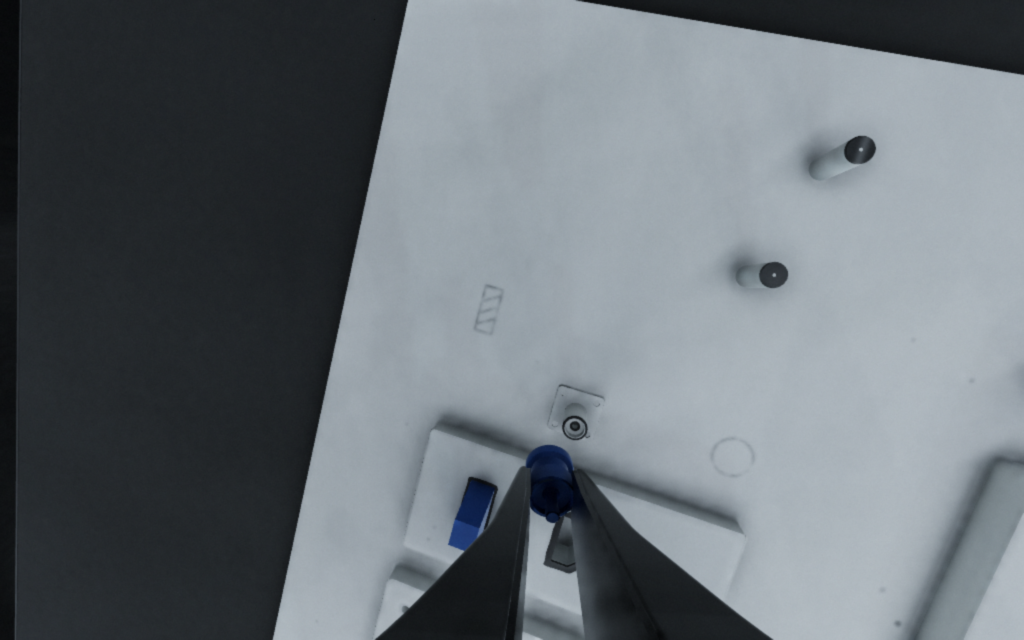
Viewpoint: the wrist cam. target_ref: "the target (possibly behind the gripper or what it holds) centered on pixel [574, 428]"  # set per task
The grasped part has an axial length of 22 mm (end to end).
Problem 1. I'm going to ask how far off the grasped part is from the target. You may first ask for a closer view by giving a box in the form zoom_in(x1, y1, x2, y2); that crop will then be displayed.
zoom_in(480, 380, 640, 540)
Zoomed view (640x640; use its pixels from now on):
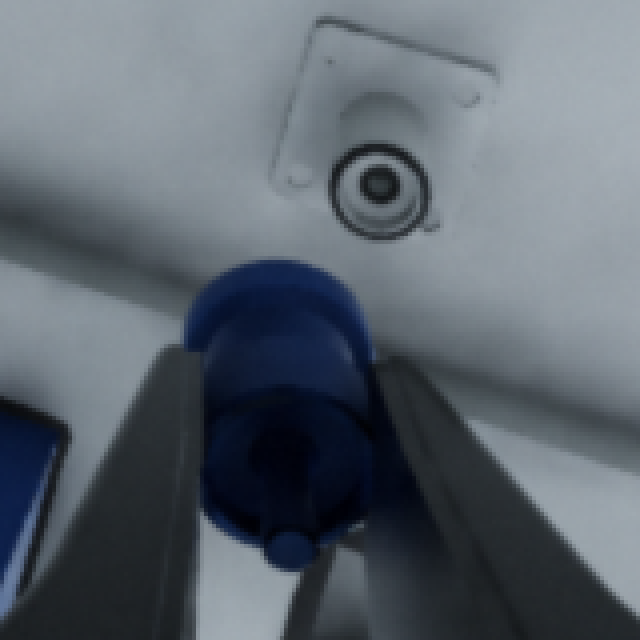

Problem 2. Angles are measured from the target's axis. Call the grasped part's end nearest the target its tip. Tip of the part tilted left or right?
Left

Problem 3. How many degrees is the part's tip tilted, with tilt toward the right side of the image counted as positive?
-8°

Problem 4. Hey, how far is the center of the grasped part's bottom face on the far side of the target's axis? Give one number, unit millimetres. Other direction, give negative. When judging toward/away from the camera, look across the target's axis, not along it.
7.2

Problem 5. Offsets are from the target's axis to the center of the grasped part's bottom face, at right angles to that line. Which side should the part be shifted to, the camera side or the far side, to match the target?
The camera side, 7.2 mm.

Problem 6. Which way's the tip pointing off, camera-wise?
Toward the camera.

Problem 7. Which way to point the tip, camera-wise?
Away from the camera.
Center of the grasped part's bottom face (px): (276, 338)
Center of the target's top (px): (379, 194)
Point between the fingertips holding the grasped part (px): (271, 388)
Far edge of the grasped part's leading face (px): (264, 419)
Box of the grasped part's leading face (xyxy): [182, 255, 370, 419]
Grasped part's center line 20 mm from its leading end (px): (289, 529)
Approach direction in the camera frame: [0.17, -0.09, 0.98]
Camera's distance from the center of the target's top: 14.0 cm
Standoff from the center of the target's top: 14.4 mm
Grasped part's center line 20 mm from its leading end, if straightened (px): (250, 478)
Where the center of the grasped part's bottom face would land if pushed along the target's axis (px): (289, 263)
